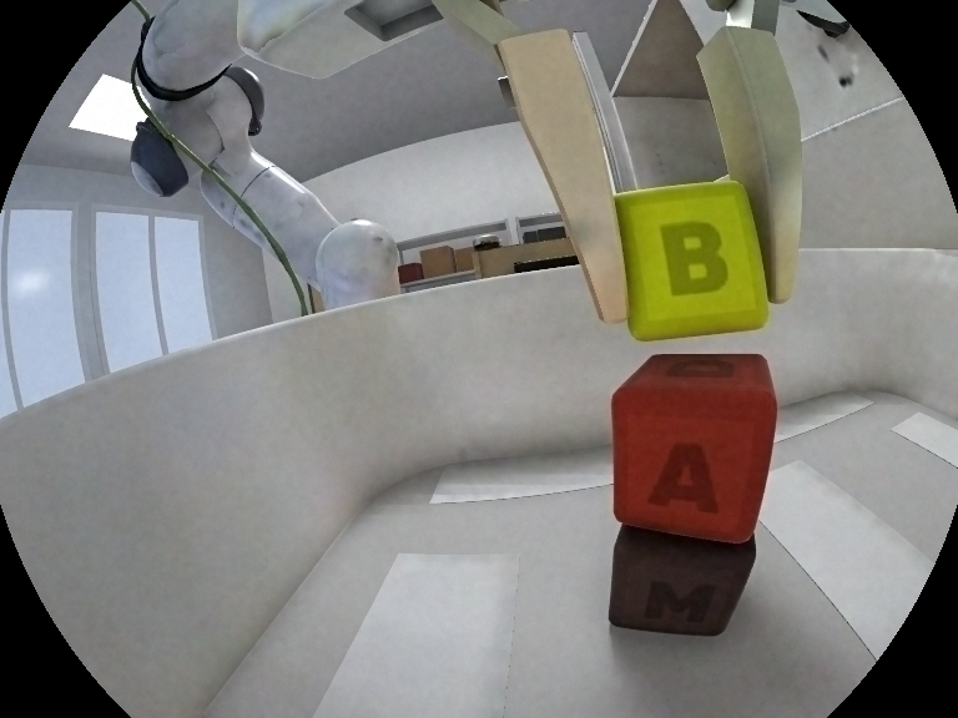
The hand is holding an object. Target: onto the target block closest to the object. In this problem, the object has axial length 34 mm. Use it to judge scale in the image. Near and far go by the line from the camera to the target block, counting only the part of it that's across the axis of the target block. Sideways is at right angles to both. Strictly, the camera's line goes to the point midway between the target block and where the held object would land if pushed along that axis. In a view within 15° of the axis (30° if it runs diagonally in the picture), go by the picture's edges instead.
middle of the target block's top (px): (700, 368)
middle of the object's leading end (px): (691, 332)
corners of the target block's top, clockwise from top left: (611, 389), (650, 352), (764, 351), (775, 394)
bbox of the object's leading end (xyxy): [630, 324, 771, 344]
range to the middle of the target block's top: 8.1 cm
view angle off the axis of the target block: 74.5 degrees
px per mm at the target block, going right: 4.2
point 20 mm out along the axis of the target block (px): (693, 276)
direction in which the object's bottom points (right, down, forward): [0.14, 0.99, 0.07]
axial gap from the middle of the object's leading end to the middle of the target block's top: 5.4 mm
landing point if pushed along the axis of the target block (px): (692, 352)
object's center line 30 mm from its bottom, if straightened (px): (676, 216)

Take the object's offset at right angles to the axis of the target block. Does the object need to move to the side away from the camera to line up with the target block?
No

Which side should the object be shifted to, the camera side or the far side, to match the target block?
The camera side, 15.2 mm.

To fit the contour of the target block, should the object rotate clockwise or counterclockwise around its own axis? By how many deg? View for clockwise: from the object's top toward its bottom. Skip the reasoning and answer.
clockwise, 18.9 degrees

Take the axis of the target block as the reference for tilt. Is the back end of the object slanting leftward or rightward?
It slants leftward.

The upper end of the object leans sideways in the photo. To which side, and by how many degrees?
Left, 2.1°

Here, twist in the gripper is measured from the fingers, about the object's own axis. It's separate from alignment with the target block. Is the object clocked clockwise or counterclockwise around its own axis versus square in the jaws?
clockwise

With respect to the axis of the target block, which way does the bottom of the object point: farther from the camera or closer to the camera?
closer

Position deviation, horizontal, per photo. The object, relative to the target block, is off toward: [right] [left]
Left

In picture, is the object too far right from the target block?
No
